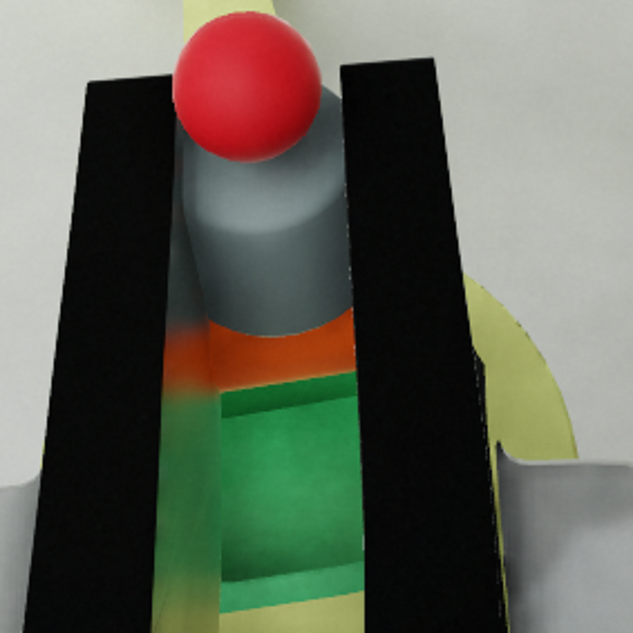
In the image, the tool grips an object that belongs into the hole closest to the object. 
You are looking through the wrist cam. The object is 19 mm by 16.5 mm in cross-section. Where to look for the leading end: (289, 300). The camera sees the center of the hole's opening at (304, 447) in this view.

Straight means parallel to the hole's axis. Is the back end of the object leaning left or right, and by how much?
Left, 3°
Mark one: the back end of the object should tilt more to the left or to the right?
right
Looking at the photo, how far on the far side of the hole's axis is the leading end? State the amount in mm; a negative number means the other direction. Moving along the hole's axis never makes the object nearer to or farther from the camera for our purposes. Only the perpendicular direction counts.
0
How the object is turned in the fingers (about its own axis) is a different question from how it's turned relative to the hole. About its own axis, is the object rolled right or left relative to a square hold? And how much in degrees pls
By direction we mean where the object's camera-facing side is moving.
right, 6°
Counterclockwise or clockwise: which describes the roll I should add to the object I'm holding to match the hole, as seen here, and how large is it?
Counterclockwise, 2°.
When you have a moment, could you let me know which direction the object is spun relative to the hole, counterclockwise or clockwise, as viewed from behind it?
Clockwise
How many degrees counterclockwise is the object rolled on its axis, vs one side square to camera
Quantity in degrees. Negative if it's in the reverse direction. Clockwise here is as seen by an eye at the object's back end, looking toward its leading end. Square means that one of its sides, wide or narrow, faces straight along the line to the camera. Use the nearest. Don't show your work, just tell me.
-3
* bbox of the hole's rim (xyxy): [165, 321, 464, 592]
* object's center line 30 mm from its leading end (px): (238, 42)
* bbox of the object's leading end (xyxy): [172, 203, 420, 408]
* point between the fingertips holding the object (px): (277, 165)
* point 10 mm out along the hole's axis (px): (299, 392)
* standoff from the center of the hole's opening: 24 mm
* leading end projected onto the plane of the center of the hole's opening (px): (303, 443)
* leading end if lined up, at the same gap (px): (291, 304)
